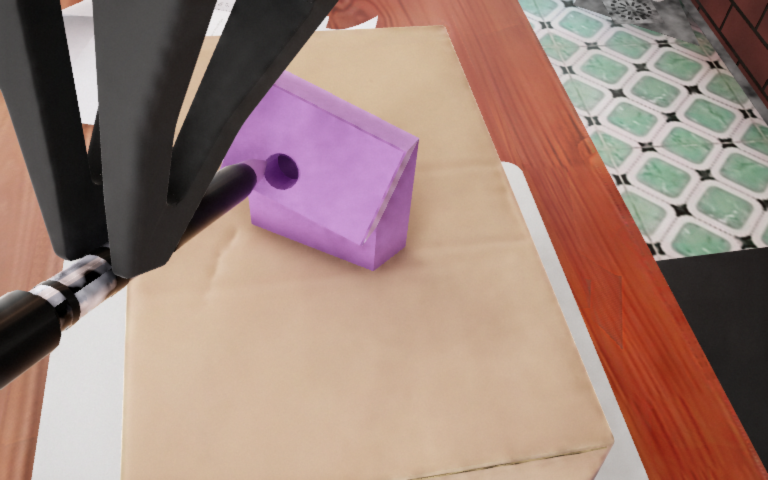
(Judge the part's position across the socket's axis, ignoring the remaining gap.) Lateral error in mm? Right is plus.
-3.9 mm

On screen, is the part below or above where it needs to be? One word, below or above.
above

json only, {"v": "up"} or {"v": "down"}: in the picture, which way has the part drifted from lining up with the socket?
{"v": "up"}

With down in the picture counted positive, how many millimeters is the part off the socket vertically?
-3.0 mm

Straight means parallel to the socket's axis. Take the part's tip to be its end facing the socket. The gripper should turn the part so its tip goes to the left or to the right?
So the tip goes to the left.

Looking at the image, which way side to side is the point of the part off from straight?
Right

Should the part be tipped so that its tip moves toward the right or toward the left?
Its tip should move toward the left.

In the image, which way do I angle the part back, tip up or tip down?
Tip down

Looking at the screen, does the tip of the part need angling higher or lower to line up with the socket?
Lower

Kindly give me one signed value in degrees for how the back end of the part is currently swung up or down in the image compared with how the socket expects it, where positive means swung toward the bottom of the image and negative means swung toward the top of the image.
+3°
